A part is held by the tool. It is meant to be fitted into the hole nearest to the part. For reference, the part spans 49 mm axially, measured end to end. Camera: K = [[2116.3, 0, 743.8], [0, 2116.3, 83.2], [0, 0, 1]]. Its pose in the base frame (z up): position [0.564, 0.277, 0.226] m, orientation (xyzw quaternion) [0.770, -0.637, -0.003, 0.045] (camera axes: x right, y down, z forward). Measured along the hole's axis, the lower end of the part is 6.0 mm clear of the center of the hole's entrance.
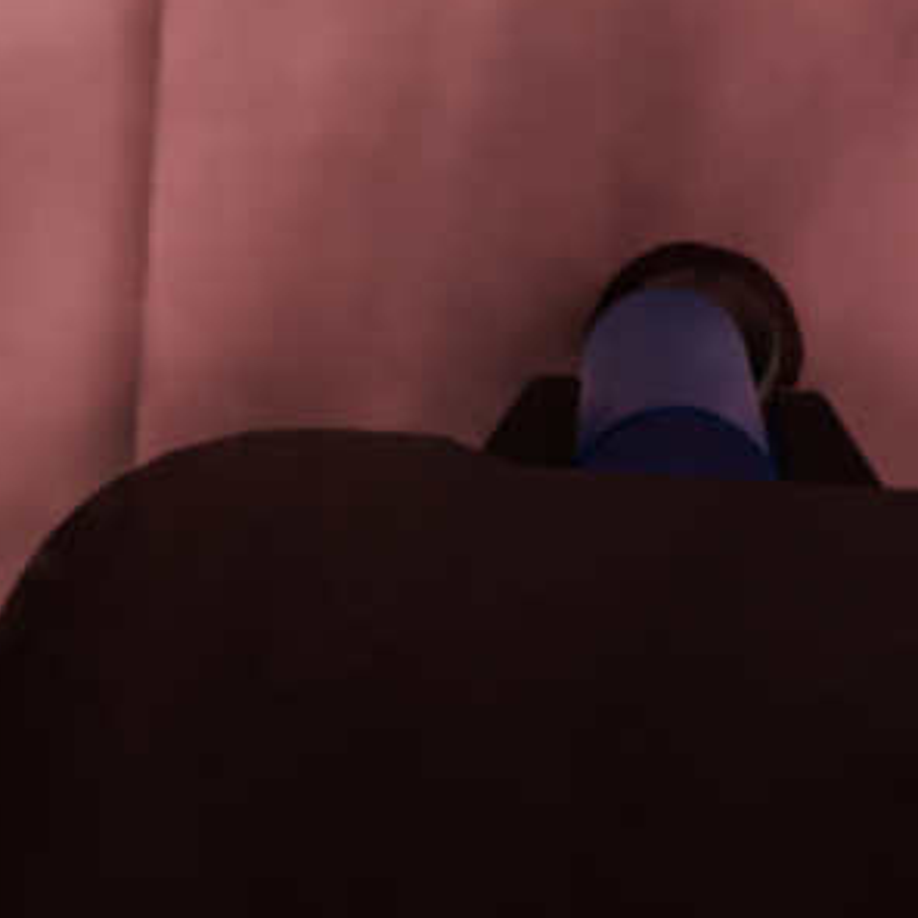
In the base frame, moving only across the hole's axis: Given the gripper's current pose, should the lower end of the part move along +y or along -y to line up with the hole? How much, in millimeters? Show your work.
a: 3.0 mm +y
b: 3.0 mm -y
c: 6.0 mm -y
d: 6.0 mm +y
Move right ≈ 3.1 mm, along [0.19, -0.98, 0.00]
Move toward the bottom of the picture ≈ 0.0 mm, along [-0.98, -0.19, 0.00]
y: 3.1 × -0.98 + 0.0 × -0.19 = -3.0 mm
Final answer: b

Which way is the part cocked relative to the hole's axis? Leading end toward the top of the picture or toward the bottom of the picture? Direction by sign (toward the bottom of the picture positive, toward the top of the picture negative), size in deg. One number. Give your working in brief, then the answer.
Leading end at (664, 364)
30 mm back along its center line: (668, 443)
If it were straight, that would be at (670, 438)
The difference has a component of 4.9 px toward the bottom of the picture
At about 11.78 px/mm, that's 4.9 / 11.78 = 0.4 mm
Its back end leans asin(0.4 / 30) = 1° that way, so its leading end points toward the top of the picture
Final answer: -1

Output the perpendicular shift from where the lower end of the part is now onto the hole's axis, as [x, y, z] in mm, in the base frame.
[0.6, -3.1, 0.0]

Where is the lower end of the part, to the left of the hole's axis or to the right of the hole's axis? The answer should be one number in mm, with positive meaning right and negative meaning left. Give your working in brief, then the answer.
Leading end at (664, 364), hole at (695, 352)
Gap along the axis ≈ 6.0 mm
Pushed straight in, it lands at (663, 352)
Its miss has a component of 31.2 px left
Scale that way ≈ 9.94 px/mm
Offset = 31.2 / 9.94 = 3.1 mm
Final answer: -3.1

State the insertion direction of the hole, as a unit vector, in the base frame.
[0.00, 0.00, -1.00]

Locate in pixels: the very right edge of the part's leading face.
(746, 364)

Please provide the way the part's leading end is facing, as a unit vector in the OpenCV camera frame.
[-0.05, -0.09, 1.00]
